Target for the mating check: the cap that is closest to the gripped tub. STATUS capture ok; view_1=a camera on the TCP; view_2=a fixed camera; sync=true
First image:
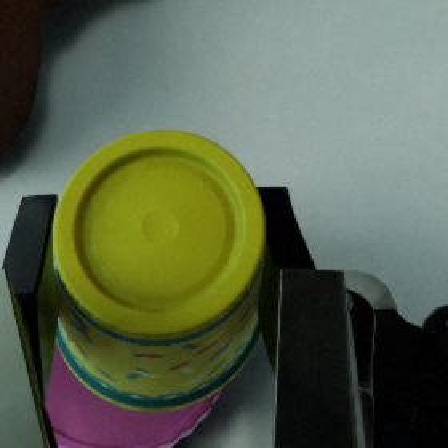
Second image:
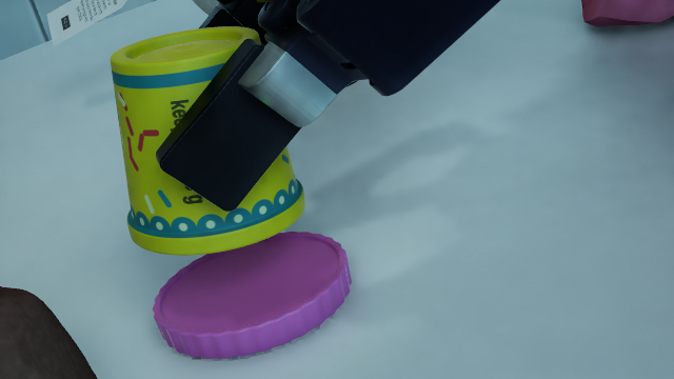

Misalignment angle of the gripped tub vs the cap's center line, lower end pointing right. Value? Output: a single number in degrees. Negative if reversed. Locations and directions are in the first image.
1
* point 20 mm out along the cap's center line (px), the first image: (119,300)
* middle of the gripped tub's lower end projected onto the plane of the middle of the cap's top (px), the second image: (236,272)
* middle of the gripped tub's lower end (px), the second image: (218,217)
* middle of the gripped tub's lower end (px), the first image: (159,295)
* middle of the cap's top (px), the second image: (250,282)

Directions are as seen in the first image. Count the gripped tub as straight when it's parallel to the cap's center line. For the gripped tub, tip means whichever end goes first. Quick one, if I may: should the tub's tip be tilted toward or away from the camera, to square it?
Toward
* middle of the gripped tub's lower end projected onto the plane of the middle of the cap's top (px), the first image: (159,323)
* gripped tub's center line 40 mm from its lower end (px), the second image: (189,71)
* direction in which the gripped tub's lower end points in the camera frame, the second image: [0.14, 0.92, 0.35]
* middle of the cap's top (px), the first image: (121,333)

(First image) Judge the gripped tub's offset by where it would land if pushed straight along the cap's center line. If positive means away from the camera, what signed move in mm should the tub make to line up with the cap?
-1.8 mm

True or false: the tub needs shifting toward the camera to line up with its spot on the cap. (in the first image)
True

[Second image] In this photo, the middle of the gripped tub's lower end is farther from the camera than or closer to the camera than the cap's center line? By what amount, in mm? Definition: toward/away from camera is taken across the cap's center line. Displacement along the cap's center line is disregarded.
farther, 8.6 mm
